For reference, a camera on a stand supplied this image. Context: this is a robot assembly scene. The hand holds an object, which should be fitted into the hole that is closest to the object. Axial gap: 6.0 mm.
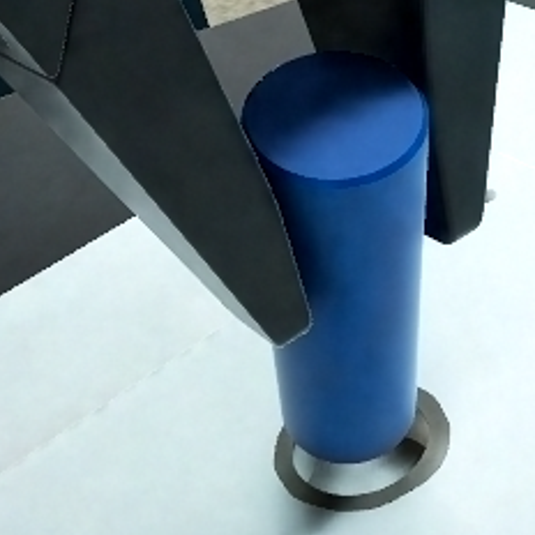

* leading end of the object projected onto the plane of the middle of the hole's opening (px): (358,440)
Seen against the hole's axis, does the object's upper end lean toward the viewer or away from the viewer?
toward
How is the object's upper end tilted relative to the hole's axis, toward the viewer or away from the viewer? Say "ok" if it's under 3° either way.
toward
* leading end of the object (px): (348,406)
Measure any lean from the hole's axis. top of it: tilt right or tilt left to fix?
left
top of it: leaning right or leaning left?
right
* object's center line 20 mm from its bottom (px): (343,310)
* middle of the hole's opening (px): (360,440)
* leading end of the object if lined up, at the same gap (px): (350,406)
